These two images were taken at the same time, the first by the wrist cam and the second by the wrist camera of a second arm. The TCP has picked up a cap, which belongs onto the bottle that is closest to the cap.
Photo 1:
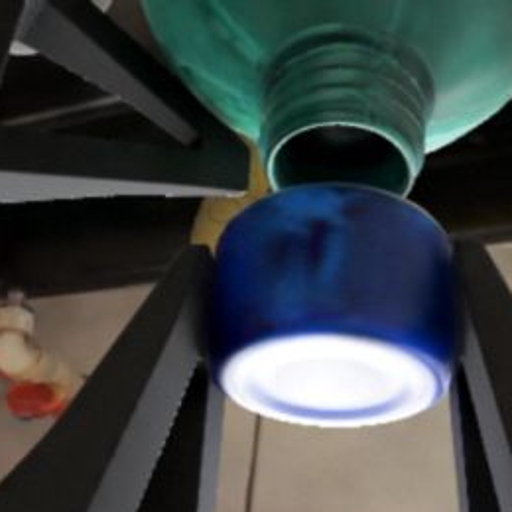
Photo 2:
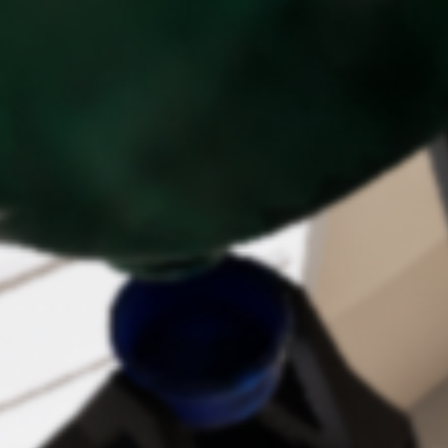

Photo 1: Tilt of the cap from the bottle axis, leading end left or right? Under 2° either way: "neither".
neither
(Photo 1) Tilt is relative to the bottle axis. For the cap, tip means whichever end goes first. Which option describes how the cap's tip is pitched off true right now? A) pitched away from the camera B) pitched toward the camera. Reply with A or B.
A
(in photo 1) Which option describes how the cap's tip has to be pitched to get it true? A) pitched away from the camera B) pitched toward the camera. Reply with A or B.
B
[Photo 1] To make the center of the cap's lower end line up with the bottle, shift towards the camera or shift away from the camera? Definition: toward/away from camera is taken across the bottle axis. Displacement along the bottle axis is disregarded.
away
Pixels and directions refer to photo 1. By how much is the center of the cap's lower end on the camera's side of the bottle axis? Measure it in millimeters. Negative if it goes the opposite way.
7.4
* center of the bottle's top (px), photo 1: (339, 176)
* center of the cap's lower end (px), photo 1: (333, 260)
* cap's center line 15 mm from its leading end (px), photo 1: (330, 350)
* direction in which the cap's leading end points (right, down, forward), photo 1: [0.05, -0.83, 0.55]
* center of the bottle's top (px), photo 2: (162, 221)
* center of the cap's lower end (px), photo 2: (198, 314)
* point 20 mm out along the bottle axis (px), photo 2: (166, 286)
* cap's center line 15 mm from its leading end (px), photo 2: (201, 353)
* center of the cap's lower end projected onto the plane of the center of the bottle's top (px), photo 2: (196, 240)
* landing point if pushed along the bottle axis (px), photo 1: (340, 146)
